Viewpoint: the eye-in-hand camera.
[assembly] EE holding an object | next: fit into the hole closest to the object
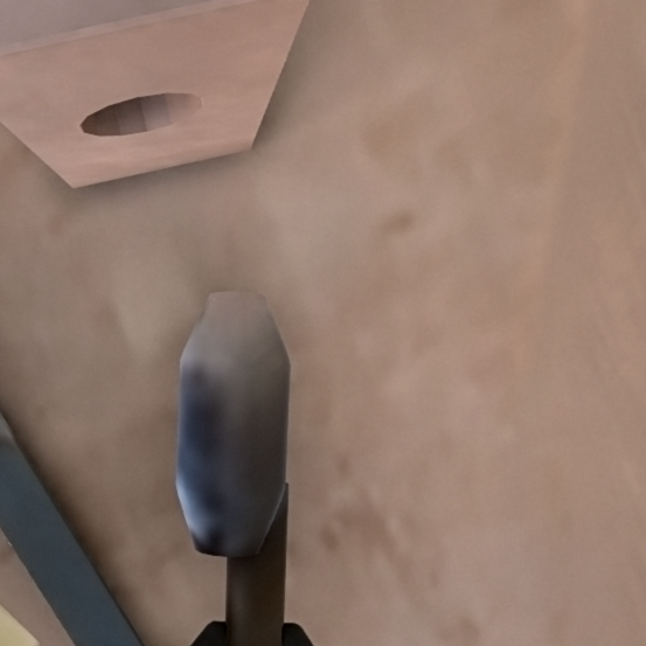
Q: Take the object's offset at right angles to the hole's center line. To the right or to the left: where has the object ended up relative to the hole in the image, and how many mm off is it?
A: To the right, 9 mm

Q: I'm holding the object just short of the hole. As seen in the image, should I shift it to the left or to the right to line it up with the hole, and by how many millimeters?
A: To the left, 9 mm

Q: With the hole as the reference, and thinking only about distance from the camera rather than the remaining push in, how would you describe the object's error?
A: Closer to the camera than the target

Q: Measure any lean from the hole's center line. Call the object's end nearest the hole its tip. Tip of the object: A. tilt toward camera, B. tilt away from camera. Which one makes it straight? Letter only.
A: A

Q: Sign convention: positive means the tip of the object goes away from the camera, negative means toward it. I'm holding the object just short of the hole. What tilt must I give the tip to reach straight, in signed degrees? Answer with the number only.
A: -10

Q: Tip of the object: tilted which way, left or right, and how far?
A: 14° to the right

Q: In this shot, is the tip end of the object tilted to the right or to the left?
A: It's tilted to the right.
